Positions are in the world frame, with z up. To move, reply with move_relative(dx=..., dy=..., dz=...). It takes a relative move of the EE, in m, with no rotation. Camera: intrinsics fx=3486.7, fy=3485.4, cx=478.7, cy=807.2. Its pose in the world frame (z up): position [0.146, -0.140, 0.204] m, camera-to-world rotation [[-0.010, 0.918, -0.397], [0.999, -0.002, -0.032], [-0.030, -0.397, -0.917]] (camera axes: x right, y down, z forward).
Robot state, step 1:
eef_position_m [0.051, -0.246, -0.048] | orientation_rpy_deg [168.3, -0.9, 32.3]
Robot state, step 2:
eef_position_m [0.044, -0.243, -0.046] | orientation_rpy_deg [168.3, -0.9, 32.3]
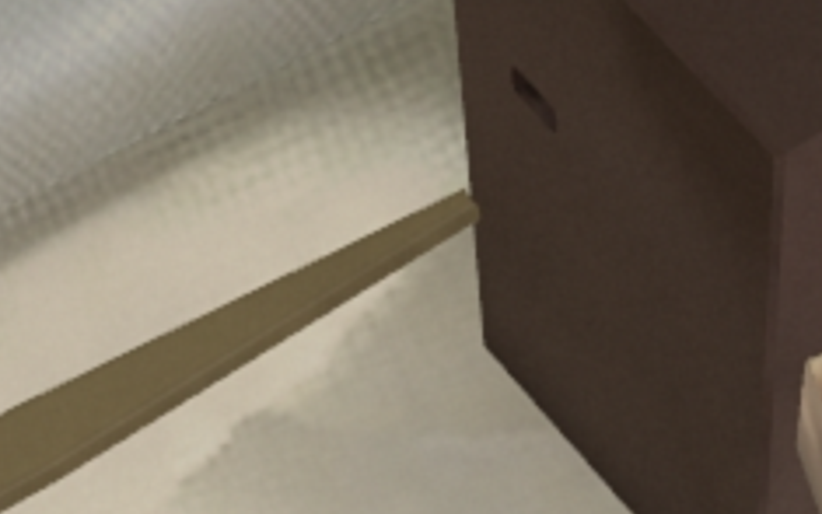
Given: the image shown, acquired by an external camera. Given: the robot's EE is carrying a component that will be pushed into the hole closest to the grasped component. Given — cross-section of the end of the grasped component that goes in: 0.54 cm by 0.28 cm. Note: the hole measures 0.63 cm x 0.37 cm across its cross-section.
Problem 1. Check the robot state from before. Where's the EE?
[0.044, -0.243, -0.046]
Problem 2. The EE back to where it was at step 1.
move_relative(dx=0.007, dy=-0.003, dz=-0.002)
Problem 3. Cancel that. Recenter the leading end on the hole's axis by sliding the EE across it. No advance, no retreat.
move_relative(dx=-0.003, dy=-0.002, dz=0.003)
